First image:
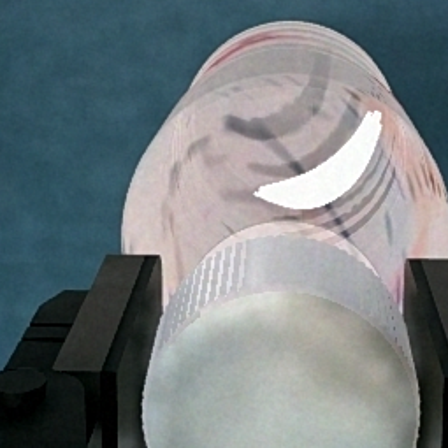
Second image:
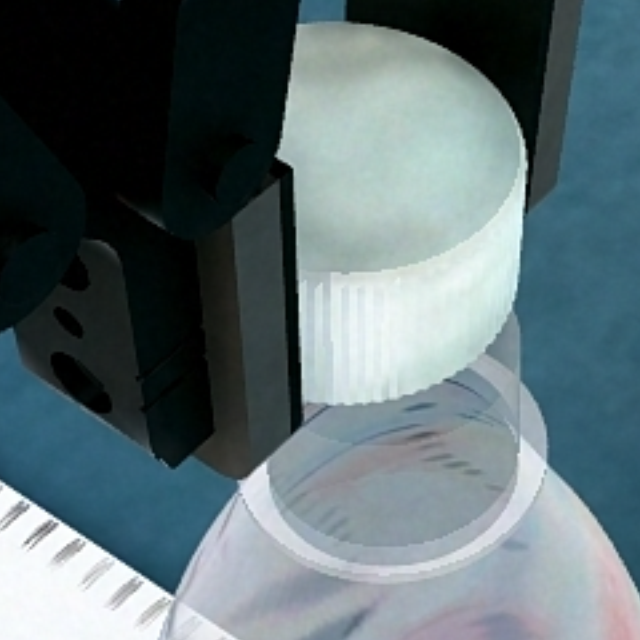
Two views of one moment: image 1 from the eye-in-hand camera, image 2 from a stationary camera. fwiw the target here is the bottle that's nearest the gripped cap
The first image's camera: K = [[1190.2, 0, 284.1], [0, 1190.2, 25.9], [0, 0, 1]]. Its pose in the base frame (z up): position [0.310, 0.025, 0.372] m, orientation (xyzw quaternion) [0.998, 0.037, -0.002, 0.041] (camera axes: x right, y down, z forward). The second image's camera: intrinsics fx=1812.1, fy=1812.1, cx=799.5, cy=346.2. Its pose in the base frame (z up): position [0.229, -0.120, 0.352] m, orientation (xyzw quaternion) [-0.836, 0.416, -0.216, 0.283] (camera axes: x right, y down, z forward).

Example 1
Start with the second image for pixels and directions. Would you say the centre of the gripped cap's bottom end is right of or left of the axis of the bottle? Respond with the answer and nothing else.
left
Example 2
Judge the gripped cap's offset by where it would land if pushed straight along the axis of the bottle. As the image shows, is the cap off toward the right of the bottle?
No
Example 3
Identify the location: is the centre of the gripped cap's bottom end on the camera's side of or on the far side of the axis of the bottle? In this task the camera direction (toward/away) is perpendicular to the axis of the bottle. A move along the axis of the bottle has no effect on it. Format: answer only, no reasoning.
far side
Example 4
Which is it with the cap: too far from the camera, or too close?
Too far from the camera, 2.9 mm.
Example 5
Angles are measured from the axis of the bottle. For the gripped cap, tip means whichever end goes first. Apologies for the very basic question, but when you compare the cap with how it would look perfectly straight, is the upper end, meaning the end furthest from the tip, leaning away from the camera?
No
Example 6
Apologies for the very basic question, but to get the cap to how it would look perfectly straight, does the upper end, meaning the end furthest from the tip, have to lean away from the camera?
Yes
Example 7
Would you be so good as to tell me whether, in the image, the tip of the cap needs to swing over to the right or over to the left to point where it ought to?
It needs to swing 3° over to the right.
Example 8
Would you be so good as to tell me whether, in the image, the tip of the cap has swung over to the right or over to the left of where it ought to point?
It has swung 3° over to the left.
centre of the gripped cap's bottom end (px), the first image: (282, 355)
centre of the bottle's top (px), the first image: (284, 327)
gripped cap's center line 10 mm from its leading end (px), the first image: (281, 390)
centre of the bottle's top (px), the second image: (393, 444)
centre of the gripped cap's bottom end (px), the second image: (344, 269)
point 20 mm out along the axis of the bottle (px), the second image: (385, 317)
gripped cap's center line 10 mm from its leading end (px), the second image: (343, 198)
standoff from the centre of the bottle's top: 24.0 mm
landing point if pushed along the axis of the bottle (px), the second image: (358, 425)
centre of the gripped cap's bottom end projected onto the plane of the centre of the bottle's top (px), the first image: (283, 297)
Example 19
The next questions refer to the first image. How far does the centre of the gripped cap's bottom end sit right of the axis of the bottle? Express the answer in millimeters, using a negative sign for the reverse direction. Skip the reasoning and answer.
-0.3
